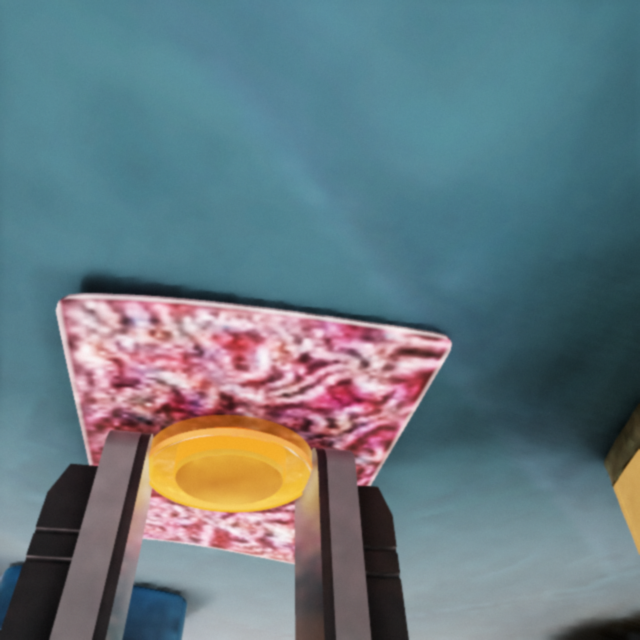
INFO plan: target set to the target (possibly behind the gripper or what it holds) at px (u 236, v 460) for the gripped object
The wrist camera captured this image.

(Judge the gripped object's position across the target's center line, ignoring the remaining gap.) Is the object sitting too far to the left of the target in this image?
Yes
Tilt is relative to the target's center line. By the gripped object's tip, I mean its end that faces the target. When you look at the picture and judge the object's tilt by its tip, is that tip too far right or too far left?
The tip is too far left.
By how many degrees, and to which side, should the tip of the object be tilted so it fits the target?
2° to the right
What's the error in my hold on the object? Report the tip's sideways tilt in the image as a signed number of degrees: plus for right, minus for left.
-2°
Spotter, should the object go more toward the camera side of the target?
No
